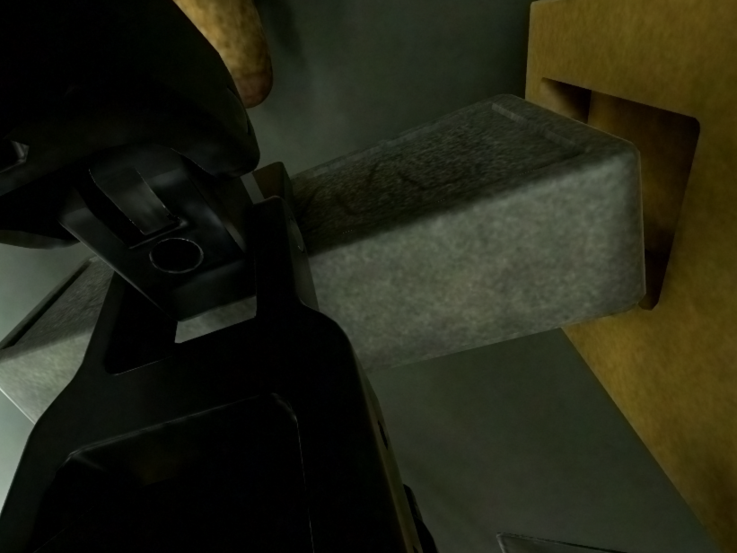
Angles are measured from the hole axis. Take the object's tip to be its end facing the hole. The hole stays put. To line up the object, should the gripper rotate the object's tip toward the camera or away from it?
Rotate the tip 2° away from the camera.

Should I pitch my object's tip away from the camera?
Yes.

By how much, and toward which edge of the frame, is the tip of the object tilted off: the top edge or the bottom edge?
12° toward the top edge

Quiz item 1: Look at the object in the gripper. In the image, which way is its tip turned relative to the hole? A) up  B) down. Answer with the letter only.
A

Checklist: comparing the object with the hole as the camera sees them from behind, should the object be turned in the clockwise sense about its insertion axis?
No

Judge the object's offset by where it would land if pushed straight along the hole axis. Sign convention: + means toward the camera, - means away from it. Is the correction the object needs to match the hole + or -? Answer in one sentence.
The correction is -.

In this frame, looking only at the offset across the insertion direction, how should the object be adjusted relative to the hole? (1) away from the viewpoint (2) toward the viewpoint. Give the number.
1
